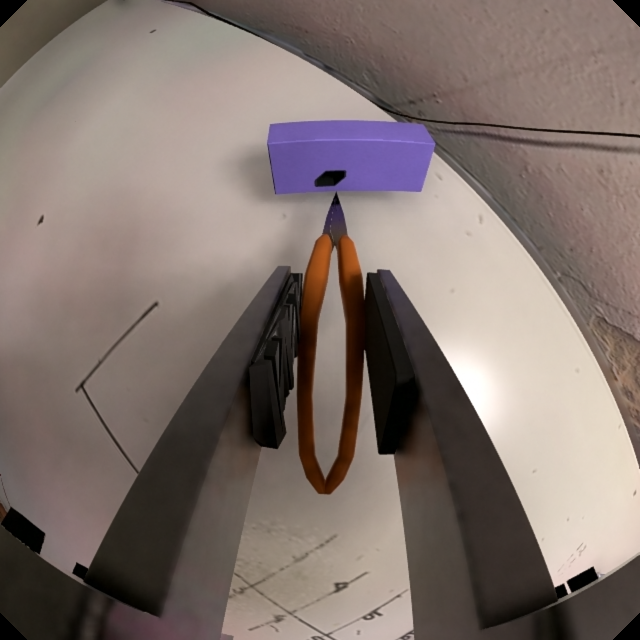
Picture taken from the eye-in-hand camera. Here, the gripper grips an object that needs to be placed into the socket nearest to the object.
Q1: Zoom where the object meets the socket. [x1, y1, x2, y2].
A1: [270, 140, 370, 240]
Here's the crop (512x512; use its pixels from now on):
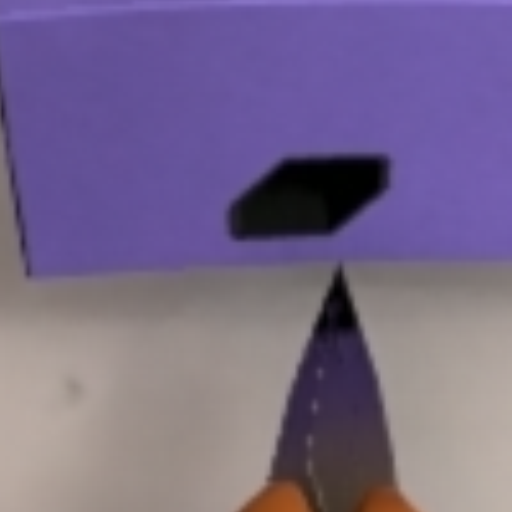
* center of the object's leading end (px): (337, 266)
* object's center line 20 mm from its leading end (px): (333, 446)
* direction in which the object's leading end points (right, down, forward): [0.05, -0.90, 0.43]
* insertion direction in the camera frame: [-0.06, -0.90, 0.43]
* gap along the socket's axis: 1.7 mm
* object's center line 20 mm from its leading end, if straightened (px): (362, 445)
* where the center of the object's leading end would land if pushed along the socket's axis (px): (335, 253)
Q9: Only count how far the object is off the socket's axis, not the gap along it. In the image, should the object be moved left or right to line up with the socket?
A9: Left
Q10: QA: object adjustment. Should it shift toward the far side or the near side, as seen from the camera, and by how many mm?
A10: Near side, 6.0 mm
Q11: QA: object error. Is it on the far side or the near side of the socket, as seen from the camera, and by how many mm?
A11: Far side, 6.0 mm
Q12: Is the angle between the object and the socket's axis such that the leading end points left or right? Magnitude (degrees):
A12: right, 6 deg
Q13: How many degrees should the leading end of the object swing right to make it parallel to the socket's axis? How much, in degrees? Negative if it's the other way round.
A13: -6
